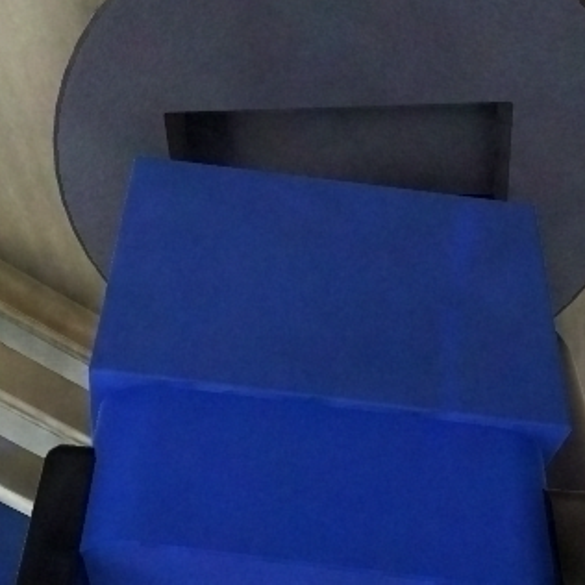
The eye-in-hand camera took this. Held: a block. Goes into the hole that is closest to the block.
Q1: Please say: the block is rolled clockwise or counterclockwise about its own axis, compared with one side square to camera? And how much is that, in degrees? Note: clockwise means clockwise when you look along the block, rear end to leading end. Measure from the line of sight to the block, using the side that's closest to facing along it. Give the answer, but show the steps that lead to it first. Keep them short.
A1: Across its leading end, its midline runs from (133, 218) to (508, 264)
Square to the camera, that would run from (134, 233) to (513, 250)
So it's rolled about 7° clockwise
=> 7 degrees clockwise

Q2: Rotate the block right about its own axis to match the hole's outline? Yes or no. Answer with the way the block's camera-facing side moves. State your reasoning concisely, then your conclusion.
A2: Across its leading end, its midline runs from (133, 218) to (508, 264)
Matched to the hole, that would run from (136, 242) to (515, 241)
So it's rolled about 11° right
=> No

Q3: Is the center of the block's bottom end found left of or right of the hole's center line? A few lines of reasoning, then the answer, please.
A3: Leading end at (321, 241), hole at (337, 180)
Gap along the axis ≈ 27.5 mm
Pushed straight in, it lands at (324, 154)
Its miss has a component of 14.0 px left
Scale that way ≈ 5.26 px/mm
Offset = 14.0 / 5.26 = 2.7 mm
=> Left

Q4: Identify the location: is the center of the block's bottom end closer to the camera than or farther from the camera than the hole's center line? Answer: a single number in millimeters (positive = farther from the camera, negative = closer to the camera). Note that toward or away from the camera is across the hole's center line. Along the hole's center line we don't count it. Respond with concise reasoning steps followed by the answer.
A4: Leading end at (321, 241), hole at (337, 180)
Gap along the axis ≈ 27.5 mm
Pushed straight in, it lands at (324, 154)
Its miss has a component of 25.9 px closer to the camera
Scale that way ≈ 4.42 px/mm
Offset = 25.9 / 4.42 = 5.9 mm
=> -5.9

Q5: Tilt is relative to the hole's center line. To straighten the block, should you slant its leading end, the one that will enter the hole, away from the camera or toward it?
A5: away
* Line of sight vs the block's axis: 51 degrees
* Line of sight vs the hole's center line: 33 degrees
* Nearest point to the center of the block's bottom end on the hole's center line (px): (336, 270)
